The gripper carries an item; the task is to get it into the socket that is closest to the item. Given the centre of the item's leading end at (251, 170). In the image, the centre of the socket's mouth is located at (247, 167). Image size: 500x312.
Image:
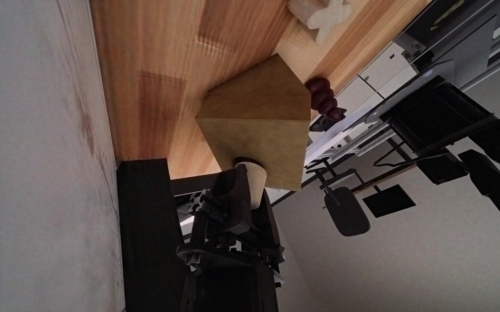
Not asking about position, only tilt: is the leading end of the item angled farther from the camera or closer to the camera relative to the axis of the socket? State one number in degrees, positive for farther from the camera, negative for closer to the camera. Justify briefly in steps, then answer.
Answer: Leading end at (251, 170)
10 mm back along its center line: (248, 180)
If it were straight, that would be at (248, 180)
The difference has a component of 0.2 px farther from the camera
At about 0.56 px/mm, that's 0.2 / 0.56 = 0.4 mm
Its rear end leans asin(0.4 / 10) = 2° that way, so its leading end points closer to the camera
So: -2

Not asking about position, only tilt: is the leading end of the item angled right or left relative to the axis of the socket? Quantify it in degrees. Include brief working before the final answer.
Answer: Leading end at (251, 170)
10 mm back along its center line: (248, 180)
If it were straight, that would be at (248, 180)
The difference has a component of 0.3 px left
At about 1.16 px/mm, that's 0.3 / 1.16 = 0.3 mm
Its rear end leans asin(0.3 / 10) = 2° that way, so its leading end points right
So: Right, 2°
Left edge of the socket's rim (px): (231, 162)
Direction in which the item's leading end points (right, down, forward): [0.26, -0.78, 0.57]
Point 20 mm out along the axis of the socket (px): (241, 186)
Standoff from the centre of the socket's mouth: 3.5 mm
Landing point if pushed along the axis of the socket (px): (251, 167)
